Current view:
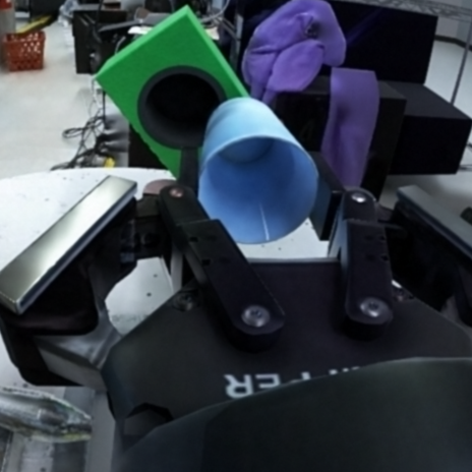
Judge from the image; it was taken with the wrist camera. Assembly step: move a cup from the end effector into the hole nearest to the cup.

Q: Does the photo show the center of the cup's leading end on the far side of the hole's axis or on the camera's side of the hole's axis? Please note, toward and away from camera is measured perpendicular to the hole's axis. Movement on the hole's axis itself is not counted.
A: Far side

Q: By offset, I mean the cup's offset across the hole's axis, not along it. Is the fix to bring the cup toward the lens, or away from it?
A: Toward the lens, 4.9 mm.

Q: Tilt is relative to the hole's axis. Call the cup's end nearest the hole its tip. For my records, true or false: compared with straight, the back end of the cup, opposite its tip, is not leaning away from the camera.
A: True

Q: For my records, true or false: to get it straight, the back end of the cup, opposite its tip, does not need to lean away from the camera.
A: False

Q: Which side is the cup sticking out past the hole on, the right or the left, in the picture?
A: right

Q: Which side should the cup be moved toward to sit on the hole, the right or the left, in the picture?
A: left

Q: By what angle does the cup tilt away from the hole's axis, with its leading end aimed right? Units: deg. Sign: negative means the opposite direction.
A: 1
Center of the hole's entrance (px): (182, 109)
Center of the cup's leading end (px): (241, 131)
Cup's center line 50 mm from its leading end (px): (253, 174)
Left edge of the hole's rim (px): (145, 113)
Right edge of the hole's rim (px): (220, 105)
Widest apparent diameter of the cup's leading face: 72 px
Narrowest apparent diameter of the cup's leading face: 66 px
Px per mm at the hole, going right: 1.7
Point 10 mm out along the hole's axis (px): (182, 116)
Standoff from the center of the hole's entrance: 27.1 mm
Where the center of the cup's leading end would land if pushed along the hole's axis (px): (236, 111)
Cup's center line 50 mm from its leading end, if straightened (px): (255, 182)
